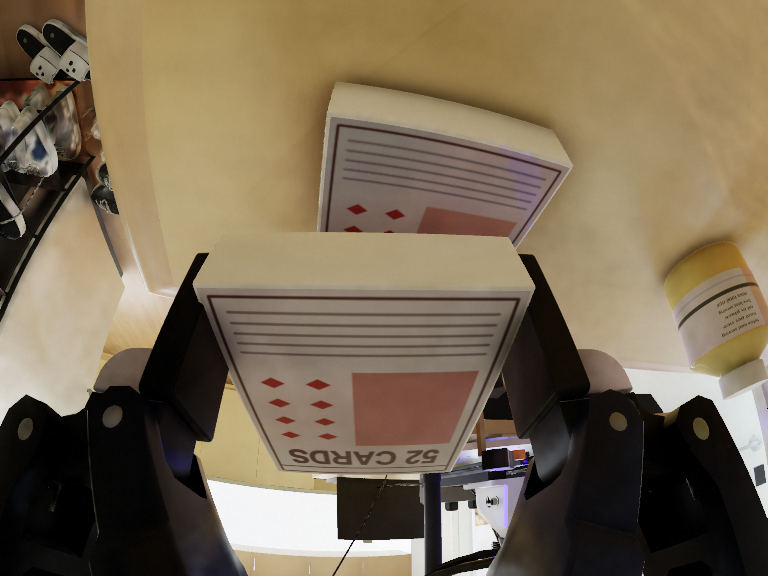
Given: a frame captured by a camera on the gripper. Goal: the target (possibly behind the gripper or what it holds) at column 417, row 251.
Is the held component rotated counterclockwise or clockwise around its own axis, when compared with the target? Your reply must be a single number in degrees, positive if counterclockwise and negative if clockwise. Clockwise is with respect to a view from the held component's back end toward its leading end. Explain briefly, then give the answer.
Across its leading end, its midline runs from [257, 361] to [470, 362]
Matched to the target, that would run from [254, 351] to [466, 371]
So it's rolled about 8° counterclockwise
Answer: 8

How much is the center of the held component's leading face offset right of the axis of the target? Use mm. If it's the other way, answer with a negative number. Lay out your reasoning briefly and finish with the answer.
Leading end at [363, 363], target at [417, 251]
Gap along the axis ≈ 34.7 mm
Pushed straight on, it lands at [367, 268]
Its miss has a component of 50.7 px left
Scale that way ≈ 3.0 px/mm
Offset = 50.7 / 3.0 = 16.9 mm
Answer: -16.9

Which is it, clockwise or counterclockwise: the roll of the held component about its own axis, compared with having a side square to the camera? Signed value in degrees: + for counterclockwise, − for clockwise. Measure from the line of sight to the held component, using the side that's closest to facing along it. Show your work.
Across its leading end, its midline runs from [257, 361] to [470, 362]
Square to the camera, that would run from [256, 360] to [470, 362]
So it's rolled about 0°
Answer: 0

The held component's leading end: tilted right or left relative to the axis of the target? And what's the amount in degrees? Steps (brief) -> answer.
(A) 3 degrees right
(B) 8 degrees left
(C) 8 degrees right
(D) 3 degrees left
Leading end at [363, 363]
10 mm back along its center line: [363, 391]
If it were straight, that would be at [362, 396]
The difference has a component of 1.6 px right
At about 3.54 px/mm, that's 1.6 / 3.54 = 0.5 mm
Its back end leans asin(0.5 / 10) = 3° that way, so its leading end points left
Answer: D

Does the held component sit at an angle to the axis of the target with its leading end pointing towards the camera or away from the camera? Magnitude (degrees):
away, 17 degrees

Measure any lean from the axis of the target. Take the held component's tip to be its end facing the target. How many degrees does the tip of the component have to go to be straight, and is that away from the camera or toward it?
17°, toward the camera

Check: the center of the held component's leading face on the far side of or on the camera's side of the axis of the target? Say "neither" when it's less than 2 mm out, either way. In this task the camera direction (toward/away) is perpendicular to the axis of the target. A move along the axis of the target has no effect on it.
far side

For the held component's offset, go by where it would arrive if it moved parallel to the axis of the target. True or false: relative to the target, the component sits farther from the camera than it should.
True

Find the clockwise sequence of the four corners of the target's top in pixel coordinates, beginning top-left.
[325, 111], [576, 165], [461, 323], [312, 309]

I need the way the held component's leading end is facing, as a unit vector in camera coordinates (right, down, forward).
[-0.03, -0.64, 0.77]

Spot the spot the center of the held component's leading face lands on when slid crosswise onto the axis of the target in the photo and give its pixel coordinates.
[423, 351]

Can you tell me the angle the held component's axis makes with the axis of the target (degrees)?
17 degrees
